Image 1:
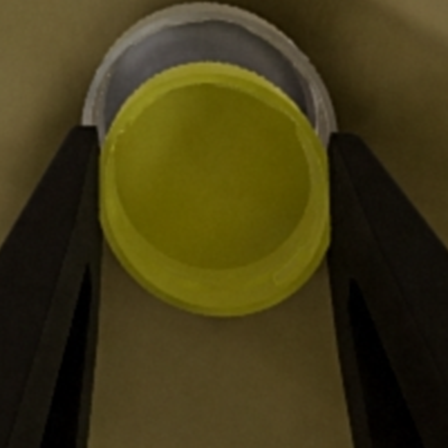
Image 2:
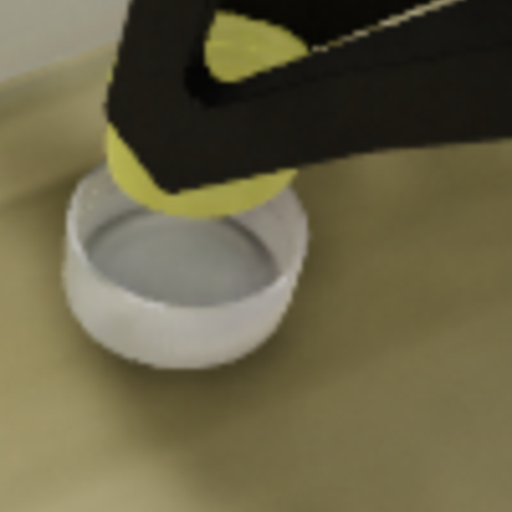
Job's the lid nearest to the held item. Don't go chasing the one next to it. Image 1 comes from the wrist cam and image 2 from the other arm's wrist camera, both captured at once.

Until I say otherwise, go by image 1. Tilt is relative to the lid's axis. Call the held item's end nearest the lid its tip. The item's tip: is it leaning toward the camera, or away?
away

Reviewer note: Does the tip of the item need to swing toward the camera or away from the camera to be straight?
The tip needs to swing 4° toward the camera.
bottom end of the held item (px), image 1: [209, 166]
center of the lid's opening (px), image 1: [206, 137]
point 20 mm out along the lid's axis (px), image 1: [214, 191]
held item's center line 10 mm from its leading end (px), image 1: [212, 191]
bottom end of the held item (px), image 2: [202, 154]
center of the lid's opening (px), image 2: [187, 222]
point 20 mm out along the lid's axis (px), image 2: [213, 89]
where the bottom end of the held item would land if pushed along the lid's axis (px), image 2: [189, 223]
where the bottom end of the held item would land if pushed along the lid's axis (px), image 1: [206, 139]
